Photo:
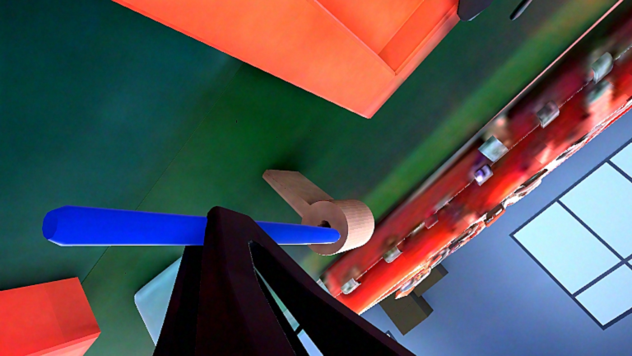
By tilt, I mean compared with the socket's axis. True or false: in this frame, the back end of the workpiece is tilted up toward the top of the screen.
True

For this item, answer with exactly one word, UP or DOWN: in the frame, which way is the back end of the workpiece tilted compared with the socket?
UP

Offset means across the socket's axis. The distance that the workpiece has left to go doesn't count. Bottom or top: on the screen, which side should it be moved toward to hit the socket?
top

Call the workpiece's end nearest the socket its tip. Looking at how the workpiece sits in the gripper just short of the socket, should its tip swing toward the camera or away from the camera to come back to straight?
Its tip should swing 3° toward the camera.

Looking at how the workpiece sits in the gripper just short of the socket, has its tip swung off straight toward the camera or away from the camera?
Its tip has swung 3° away from the camera.

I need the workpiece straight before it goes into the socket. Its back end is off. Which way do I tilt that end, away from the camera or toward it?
Away from the camera.

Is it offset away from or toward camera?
Toward
